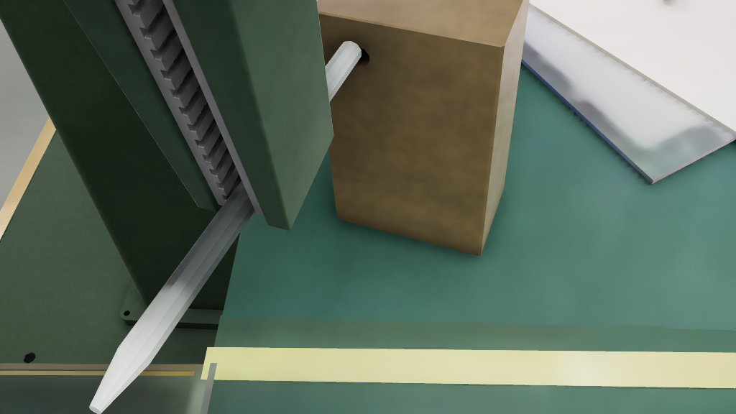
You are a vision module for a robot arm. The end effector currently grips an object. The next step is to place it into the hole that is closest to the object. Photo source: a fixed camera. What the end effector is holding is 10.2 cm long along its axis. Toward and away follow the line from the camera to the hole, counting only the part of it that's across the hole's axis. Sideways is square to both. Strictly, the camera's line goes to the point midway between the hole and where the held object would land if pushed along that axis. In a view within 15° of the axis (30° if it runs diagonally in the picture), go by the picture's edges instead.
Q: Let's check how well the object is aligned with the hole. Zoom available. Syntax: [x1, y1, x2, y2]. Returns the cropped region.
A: [250, 0, 380, 130]
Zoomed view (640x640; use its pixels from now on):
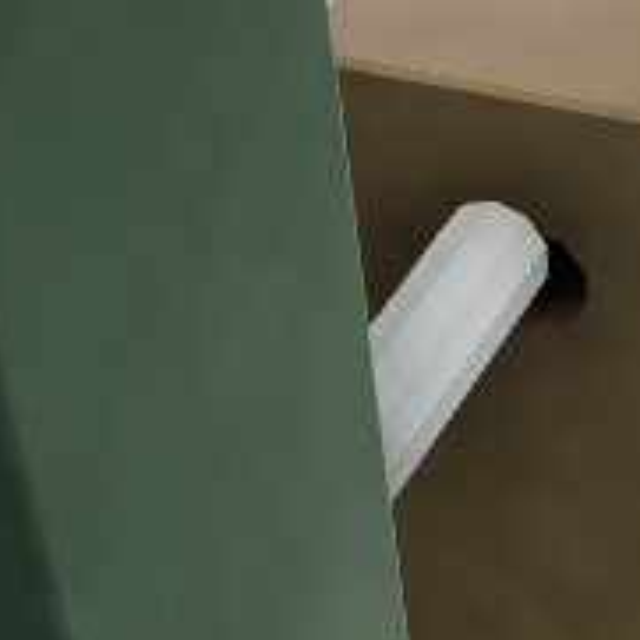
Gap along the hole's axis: 2.6 mm
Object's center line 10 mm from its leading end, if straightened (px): (425, 367)

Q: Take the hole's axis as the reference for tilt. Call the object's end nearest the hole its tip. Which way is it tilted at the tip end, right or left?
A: right

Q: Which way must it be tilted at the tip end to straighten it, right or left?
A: left

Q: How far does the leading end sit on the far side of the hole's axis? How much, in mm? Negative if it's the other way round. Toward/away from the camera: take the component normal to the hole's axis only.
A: -3.7

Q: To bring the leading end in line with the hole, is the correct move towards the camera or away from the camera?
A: Away
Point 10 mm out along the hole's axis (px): (452, 404)

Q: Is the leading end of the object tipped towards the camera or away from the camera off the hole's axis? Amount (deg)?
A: Away, 4.9°

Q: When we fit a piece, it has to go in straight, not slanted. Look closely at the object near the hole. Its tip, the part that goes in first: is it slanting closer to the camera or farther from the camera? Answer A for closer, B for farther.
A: B
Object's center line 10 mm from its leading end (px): (424, 351)
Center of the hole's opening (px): (527, 279)
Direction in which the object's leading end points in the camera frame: [0.35, -0.66, 0.67]
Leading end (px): (503, 240)
